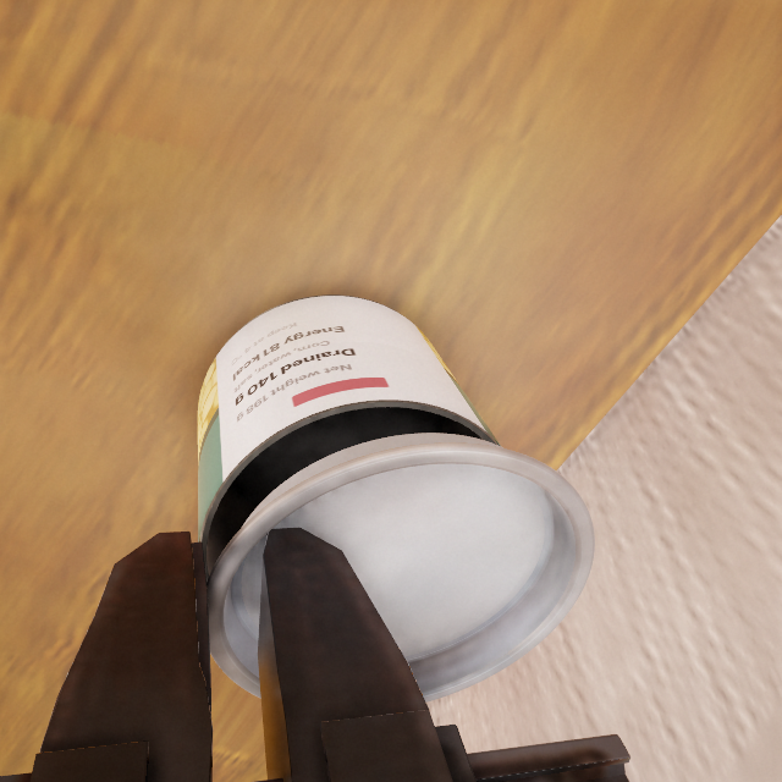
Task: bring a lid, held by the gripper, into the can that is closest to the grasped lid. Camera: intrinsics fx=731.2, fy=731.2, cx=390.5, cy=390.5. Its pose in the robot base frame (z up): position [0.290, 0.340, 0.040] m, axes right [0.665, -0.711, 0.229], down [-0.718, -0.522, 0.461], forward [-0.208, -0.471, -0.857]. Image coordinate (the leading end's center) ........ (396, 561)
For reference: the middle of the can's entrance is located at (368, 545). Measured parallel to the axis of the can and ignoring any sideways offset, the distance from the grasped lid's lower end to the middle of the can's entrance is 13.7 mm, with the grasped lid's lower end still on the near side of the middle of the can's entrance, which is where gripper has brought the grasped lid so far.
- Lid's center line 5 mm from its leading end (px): (403, 584)

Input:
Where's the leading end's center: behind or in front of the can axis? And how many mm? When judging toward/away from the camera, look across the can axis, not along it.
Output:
In front, 6 mm

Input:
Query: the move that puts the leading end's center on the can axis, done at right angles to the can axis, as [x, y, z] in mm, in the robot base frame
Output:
[-6.7, -3.2, 0.0]
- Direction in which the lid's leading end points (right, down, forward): [-0.22, -0.59, 0.78]

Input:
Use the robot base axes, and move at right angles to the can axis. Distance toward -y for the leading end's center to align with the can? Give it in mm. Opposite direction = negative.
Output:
3

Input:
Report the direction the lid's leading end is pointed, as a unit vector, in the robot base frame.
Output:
[0.11, 0.09, -0.99]

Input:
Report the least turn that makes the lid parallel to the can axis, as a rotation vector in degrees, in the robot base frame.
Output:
[-5, 7, 0]

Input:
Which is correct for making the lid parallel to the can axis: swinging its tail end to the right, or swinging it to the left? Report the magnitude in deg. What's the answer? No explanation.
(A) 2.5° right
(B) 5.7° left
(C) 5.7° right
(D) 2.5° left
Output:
A

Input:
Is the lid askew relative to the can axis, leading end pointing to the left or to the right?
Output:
Right

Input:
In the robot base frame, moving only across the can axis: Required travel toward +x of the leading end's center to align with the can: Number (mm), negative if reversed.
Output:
-7

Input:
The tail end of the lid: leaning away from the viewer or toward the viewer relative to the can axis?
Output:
Away

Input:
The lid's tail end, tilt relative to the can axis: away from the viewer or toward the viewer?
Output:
Away
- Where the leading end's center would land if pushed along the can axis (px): (379, 514)
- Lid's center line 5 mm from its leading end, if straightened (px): (403, 581)
